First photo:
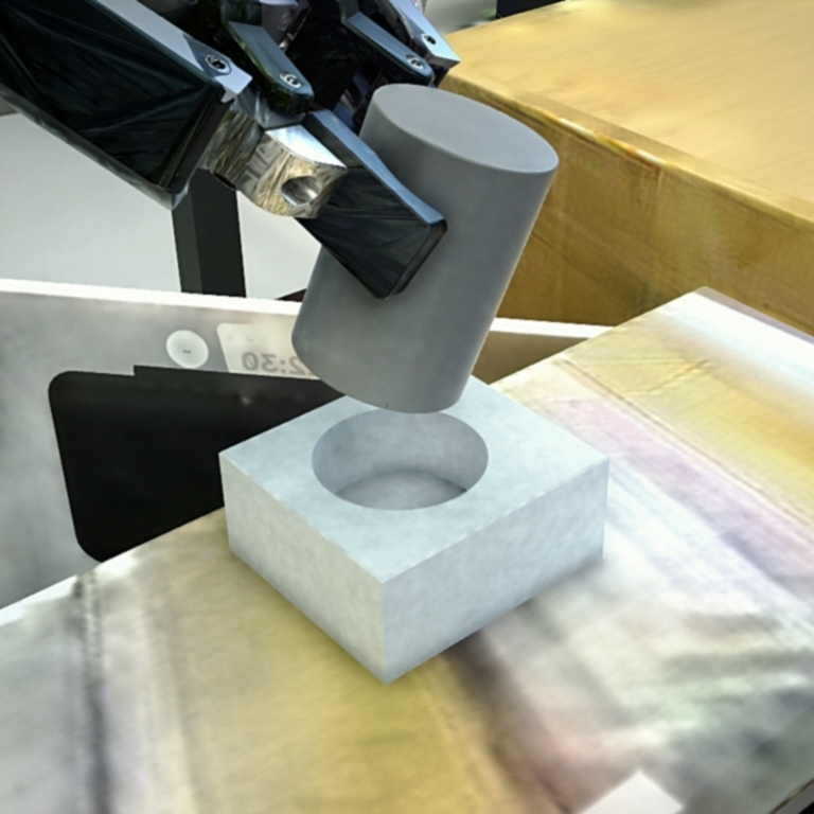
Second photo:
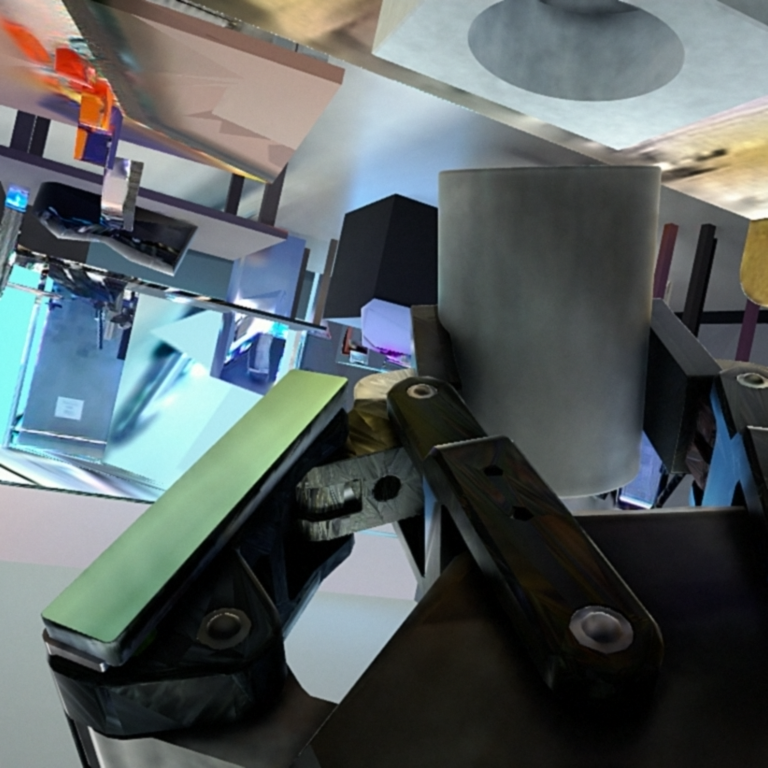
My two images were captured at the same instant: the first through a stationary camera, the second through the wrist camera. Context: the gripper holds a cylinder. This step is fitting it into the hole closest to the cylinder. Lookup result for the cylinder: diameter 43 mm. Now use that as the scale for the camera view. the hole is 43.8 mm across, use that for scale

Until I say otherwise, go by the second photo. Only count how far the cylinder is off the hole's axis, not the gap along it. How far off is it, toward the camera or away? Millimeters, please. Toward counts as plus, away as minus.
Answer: +5 mm

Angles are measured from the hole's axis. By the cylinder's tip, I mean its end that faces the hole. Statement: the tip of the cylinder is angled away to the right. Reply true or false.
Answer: false

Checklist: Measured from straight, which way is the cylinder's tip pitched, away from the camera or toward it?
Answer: The tip is pitched 17.9° toward the camera.
